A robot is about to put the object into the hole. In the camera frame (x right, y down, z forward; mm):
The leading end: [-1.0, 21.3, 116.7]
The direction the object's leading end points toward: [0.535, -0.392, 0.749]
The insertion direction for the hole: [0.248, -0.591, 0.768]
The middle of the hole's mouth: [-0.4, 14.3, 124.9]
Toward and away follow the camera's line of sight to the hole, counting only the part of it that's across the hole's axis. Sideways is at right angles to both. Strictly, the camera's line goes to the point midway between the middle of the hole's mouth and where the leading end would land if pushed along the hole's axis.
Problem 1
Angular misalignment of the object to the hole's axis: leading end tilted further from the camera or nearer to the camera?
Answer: further

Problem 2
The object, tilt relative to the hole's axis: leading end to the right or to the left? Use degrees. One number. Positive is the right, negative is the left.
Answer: +19.8

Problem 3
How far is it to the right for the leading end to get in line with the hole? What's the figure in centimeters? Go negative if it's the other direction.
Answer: -0.21
